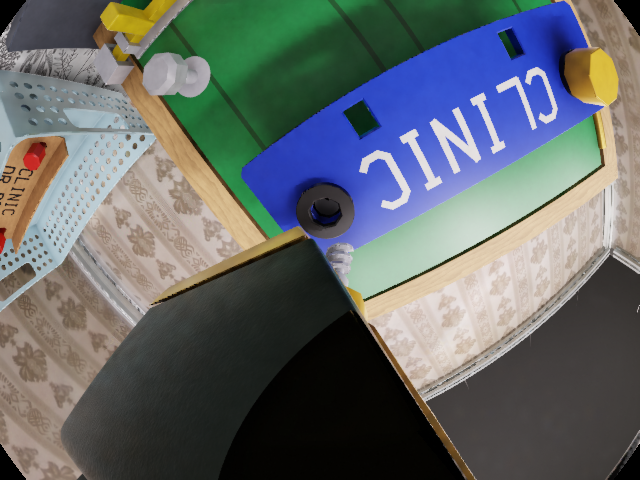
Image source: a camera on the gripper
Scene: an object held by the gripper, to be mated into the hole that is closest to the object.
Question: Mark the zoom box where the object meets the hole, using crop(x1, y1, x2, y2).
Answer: crop(270, 170, 390, 290)
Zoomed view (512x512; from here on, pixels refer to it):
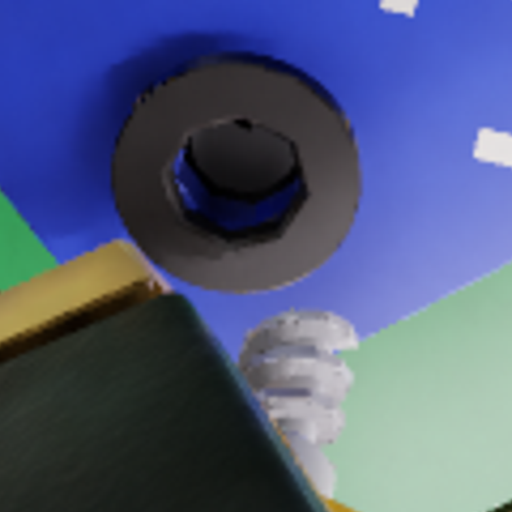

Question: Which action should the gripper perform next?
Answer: Swing the object's tail end 6° right and 10° towards the camera, pivoting on its leading end. Shift the object 8 mm left and 10 mm towards the camera. Then push it straight in.

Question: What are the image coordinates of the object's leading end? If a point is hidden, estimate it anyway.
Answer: [302, 333]

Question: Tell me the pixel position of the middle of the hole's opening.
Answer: [235, 184]

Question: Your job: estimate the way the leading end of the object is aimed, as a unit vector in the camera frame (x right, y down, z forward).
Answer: [0.21, -0.61, 0.77]

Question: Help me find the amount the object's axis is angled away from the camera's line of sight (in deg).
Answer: 40°

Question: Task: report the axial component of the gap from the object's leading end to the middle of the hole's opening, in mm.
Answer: 10 mm

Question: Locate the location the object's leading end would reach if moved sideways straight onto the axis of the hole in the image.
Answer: [226, 227]

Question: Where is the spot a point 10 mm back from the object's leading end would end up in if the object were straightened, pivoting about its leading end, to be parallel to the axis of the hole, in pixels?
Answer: [300, 394]

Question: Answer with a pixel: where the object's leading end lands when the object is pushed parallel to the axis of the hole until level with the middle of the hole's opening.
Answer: [304, 283]
